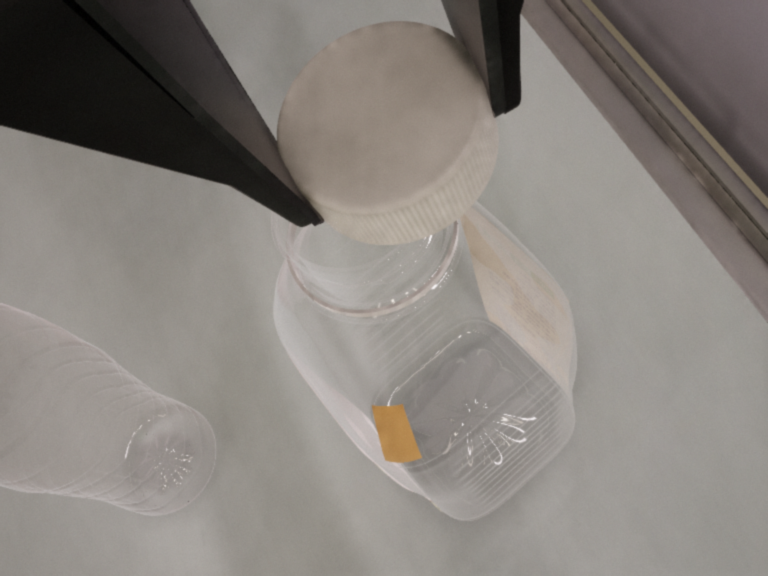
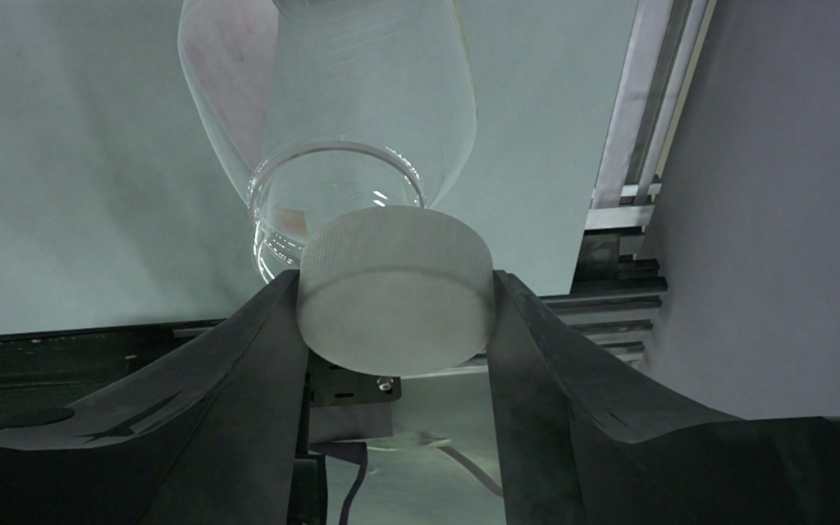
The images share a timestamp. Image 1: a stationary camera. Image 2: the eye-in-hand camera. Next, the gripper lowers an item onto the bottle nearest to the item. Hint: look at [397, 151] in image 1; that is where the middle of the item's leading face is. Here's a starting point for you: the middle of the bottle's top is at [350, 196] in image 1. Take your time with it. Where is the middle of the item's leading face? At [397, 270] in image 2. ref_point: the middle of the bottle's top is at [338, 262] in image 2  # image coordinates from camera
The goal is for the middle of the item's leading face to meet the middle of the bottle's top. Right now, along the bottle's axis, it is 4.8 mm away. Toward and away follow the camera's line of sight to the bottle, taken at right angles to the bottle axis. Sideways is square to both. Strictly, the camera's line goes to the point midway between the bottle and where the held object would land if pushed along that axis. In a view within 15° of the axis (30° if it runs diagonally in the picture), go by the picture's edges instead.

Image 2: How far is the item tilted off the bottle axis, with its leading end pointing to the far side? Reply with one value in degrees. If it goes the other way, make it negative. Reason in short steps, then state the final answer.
If it were straight, the item would be seen about 48° from end-on
It's seen about 52° from end-on
Its rear end leans 52 - 48 = 4° to the far side, so its leading end points to the near side
Answer: -4

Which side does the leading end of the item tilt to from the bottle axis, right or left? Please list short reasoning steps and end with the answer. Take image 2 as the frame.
Leading end at [397, 270]
10 mm back along its center line: [396, 306]
If it were straight, that would be at [400, 304]
The difference has a component of 3.6 px left
At about 4.65 px/mm, that's 3.6 / 4.65 = 0.8 mm
Its rear end leans asin(0.8 / 10) = 5° that way, so its leading end points right
Answer: right

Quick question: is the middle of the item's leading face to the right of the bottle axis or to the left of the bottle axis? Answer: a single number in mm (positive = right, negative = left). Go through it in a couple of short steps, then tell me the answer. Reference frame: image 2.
Leading end at [397, 270], bottle at [338, 262]
Gap along the axis ≈ 4.8 mm
Pushed straight on, it lands at [396, 254]
Its miss has a component of 58.0 px right
Scale that way ≈ 4.36 px/mm
Offset = 58.0 / 4.36 = 13.3 mm
Answer: +13.3

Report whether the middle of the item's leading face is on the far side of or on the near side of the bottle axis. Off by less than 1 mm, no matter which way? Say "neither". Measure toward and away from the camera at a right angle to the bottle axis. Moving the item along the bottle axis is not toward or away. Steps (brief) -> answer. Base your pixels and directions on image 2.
Image 2: leading end at [397, 270], bottle at [338, 262]
Image 1: leading end at [397, 151], bottle at [350, 196]
Let g be the gap along the axis, d the offset away from image 2's camera, and s the offset to the right in image 2
s ≈ 13.3 mm
In image 2 it looks 1.6 mm out along the axis: 0.73 g + 0.68 d - 0.04 s = 1.6
In image 1 it looks 3.6 mm out along the axis: 0.59 g - 0.8 d - 0.06 s = 3.6
Solving: g = 4.8 mm, d = -2.0 mm
Answer: near side
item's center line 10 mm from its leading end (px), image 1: [384, 126]
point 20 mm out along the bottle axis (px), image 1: [320, 142]
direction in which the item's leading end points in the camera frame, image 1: [0.29, 0.30, 0.91]
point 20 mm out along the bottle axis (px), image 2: [338, 332]
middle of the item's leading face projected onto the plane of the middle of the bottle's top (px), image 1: [402, 164]

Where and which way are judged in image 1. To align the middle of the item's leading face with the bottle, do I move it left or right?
left

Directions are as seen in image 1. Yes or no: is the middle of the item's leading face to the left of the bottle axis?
no
